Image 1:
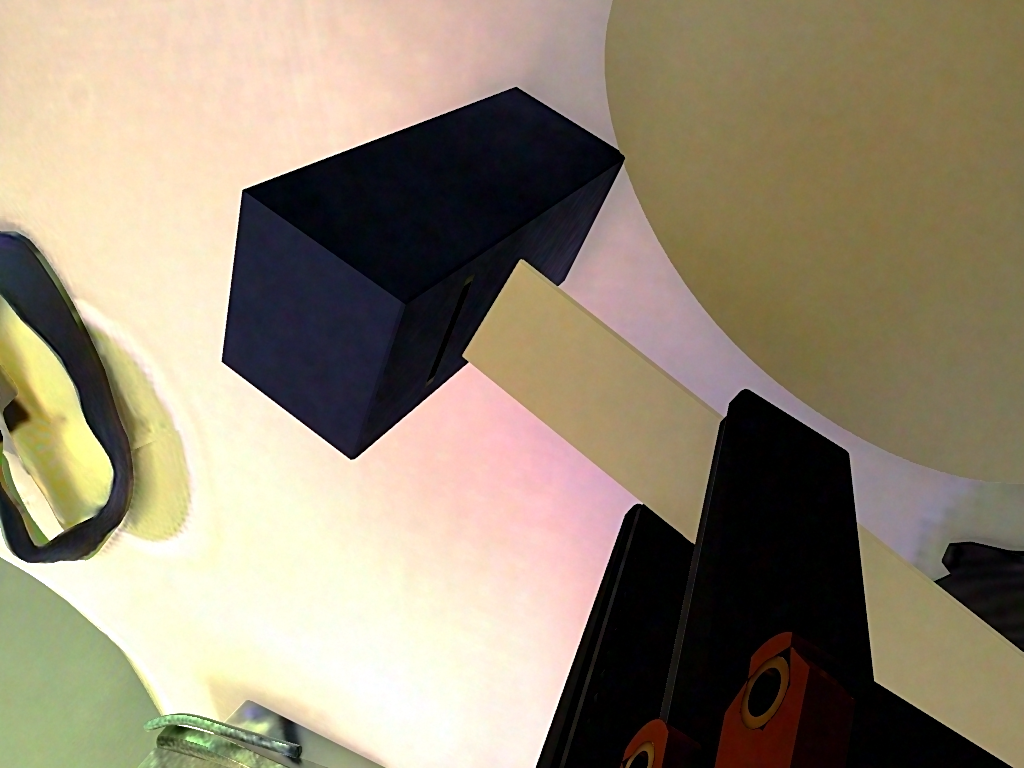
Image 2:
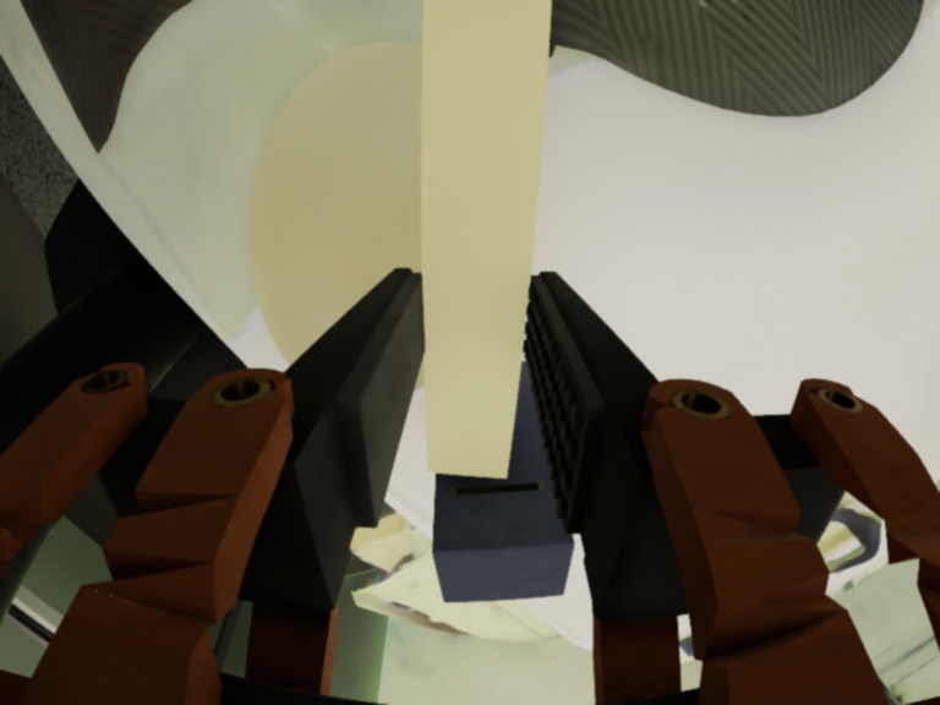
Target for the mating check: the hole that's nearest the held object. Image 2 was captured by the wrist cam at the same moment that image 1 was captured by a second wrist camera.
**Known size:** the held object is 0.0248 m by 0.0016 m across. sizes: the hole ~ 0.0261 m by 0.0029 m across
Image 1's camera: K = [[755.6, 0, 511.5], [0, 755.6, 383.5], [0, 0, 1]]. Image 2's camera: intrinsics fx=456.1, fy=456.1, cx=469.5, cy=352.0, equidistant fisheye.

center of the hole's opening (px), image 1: x=448, y=333
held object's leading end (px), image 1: x=490, y=309
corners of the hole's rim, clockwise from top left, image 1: x=463, y=286, x=472, y=280, x=434, y=375, x=426, y=382
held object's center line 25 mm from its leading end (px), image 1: x=593, y=392
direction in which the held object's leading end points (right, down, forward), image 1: [-0.77, -0.63, 0.11]
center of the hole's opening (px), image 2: x=497, y=489
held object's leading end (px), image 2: x=467, y=474
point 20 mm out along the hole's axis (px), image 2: x=496, y=444
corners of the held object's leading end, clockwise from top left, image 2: x=428, y=469, x=506, y=475, x=506, y=479, x=427, y=473
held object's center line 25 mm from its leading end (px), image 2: x=469, y=414
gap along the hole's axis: 5.3 mm
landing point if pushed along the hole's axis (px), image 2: x=468, y=485
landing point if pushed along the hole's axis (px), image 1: x=468, y=294
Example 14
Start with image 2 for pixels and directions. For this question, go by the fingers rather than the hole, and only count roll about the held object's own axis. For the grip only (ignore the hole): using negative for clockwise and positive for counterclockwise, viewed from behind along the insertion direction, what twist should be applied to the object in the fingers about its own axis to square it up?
3°
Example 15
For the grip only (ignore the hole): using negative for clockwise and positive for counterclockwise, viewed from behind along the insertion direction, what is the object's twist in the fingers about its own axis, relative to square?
-3°
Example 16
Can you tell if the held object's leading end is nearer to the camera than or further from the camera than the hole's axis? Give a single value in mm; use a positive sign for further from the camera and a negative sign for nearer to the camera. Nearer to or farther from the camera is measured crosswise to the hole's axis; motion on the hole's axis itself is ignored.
2.3
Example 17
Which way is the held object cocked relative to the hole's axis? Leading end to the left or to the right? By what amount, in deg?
left, 5°
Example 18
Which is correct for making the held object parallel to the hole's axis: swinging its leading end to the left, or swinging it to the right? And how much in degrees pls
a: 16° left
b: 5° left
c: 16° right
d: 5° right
d
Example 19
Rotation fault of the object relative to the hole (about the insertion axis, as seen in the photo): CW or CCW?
CW
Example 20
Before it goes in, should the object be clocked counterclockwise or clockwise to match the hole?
counterclockwise
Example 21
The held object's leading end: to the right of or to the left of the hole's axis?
left
